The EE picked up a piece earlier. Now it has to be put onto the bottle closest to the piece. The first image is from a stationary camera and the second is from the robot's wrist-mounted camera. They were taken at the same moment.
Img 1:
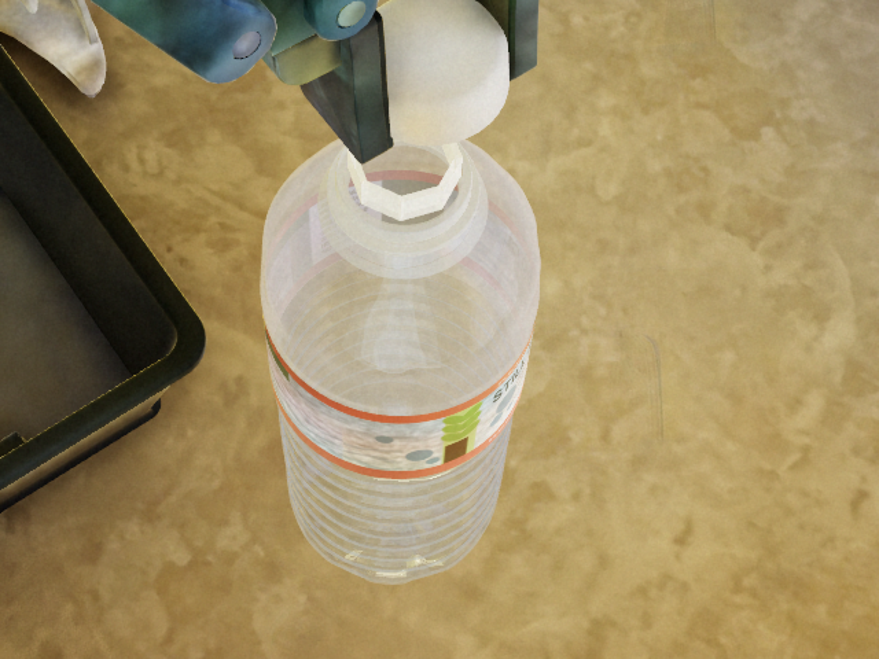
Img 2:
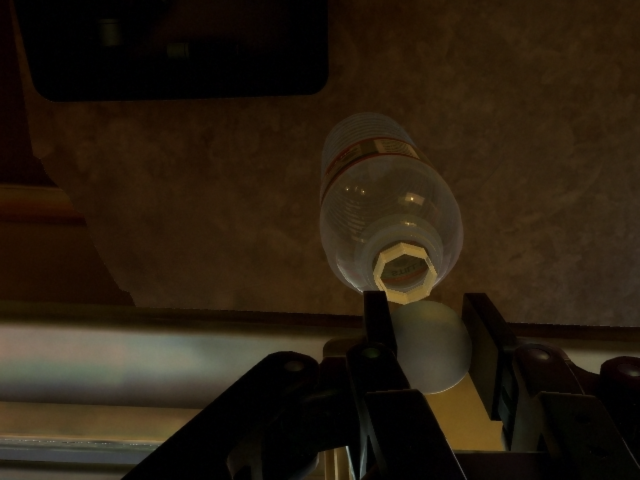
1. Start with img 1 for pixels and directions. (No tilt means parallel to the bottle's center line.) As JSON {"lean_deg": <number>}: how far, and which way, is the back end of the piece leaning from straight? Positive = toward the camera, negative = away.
{"lean_deg": -2}
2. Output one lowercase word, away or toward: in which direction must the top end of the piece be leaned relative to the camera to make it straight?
toward
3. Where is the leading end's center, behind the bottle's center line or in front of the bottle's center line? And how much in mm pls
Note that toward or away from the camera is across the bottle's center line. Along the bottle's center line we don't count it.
In front, 4.4 mm
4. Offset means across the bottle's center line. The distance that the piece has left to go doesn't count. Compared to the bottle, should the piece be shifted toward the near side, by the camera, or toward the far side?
Toward the far side, 4.4 mm.
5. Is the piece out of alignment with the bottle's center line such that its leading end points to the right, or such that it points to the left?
Right
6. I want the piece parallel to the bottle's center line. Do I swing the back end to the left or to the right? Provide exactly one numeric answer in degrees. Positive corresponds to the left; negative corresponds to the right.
-4
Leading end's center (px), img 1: (432, 83)
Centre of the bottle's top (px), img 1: (405, 152)
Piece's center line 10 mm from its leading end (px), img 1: (430, 49)
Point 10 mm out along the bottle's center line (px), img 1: (406, 125)
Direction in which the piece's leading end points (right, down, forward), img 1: [0.03, 0.48, 0.88]
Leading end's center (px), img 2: (422, 340)
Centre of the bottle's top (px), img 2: (406, 278)
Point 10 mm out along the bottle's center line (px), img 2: (410, 291)
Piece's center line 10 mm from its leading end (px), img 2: (427, 356)
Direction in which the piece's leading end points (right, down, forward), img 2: [0.03, -0.32, 0.95]
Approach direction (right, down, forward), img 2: [0.00, -0.39, 0.92]
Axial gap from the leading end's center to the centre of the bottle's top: 31.1 mm
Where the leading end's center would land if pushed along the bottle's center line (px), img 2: (407, 293)
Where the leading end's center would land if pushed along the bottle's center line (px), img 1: (427, 172)
